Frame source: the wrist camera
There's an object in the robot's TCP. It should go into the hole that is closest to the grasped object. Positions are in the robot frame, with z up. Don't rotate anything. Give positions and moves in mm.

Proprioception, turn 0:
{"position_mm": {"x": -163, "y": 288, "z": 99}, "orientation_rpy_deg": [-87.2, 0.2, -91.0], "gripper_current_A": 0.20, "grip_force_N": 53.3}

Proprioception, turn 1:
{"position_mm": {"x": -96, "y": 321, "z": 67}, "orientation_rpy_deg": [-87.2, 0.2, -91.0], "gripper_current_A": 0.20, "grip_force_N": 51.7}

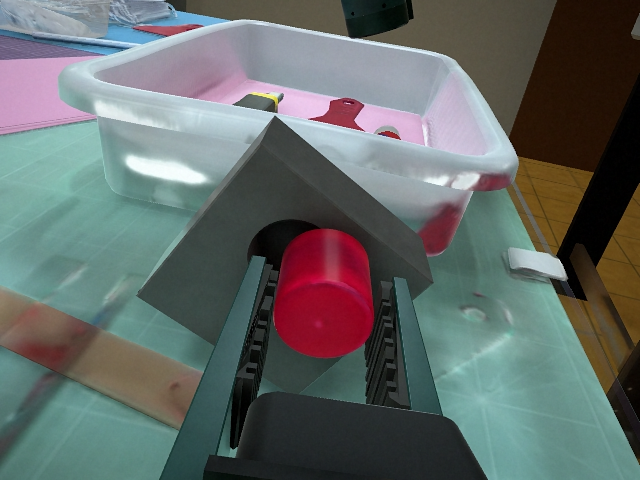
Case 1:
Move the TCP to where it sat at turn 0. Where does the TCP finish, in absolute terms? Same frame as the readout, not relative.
{"x": -163, "y": 288, "z": 99}
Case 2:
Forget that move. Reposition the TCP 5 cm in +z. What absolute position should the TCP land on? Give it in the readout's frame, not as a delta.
{"x": -96, "y": 321, "z": 117}
